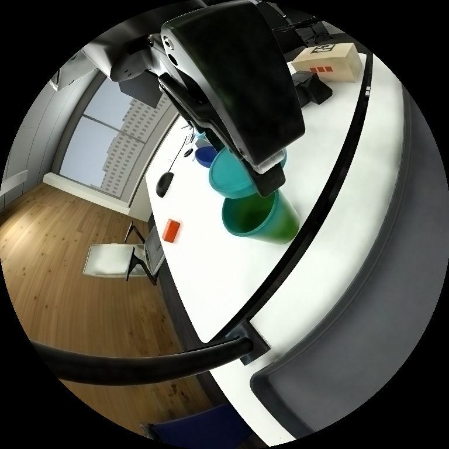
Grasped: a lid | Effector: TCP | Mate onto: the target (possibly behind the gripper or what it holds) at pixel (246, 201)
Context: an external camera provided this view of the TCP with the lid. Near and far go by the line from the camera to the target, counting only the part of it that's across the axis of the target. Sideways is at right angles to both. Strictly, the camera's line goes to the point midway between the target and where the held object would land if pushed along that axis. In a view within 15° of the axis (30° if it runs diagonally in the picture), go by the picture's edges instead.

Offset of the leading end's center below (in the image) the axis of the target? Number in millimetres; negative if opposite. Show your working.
Leading end at [247, 163], target at [246, 201]
Gap along the axis ≈ 20.5 mm
Pushed straight on, it lands at [260, 175]
Its miss has a component of 29.9 px up in the image
Scale that way ≈ 1.05 px/mm
Offset = 29.9 / 1.05 = 28.5 mm
=> -28.5
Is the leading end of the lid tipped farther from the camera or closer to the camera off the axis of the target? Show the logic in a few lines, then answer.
Leading end at [247, 163]
10 mm back along its center line: [241, 156]
If it were straight, that would be at [239, 157]
The difference has a component of 0.2 px closer to the camera
At about 0.65 px/mm, that's 0.2 / 0.65 = 0.3 mm
Its rear end leans asin(0.3 / 10) = 2° that way, so its leading end points farther from the camera
=> Farther
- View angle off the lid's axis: 55°
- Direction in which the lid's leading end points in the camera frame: [0.58, 0.40, 0.71]
